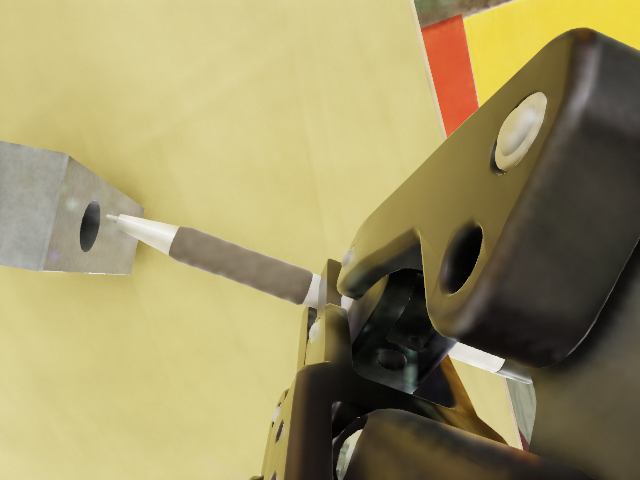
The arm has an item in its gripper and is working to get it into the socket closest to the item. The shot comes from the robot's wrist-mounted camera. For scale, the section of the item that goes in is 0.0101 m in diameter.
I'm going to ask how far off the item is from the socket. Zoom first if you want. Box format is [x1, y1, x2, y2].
[10, 100, 260, 350]
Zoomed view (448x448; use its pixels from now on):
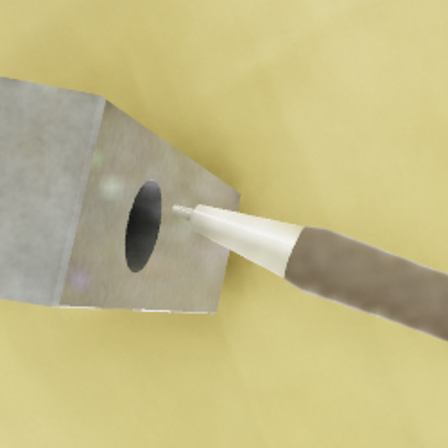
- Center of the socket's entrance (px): [144, 226]
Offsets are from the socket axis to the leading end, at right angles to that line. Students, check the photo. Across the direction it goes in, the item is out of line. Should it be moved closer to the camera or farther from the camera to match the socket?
Closer
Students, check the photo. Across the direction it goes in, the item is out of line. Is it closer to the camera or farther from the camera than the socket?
Farther
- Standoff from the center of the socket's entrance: 2.3 mm
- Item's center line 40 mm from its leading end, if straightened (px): [442, 256]
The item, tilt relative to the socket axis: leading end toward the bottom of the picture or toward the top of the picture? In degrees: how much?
Up, 10 degrees
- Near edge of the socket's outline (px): [127, 223]
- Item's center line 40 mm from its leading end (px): [429, 301]
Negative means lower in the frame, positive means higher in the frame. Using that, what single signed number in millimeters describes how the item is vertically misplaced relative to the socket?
+3.2 mm
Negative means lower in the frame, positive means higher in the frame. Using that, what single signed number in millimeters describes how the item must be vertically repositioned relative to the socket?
-3.2 mm
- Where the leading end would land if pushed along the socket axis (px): [157, 206]
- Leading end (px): [173, 208]
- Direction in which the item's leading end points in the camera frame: [-0.93, -0.35, -0.13]
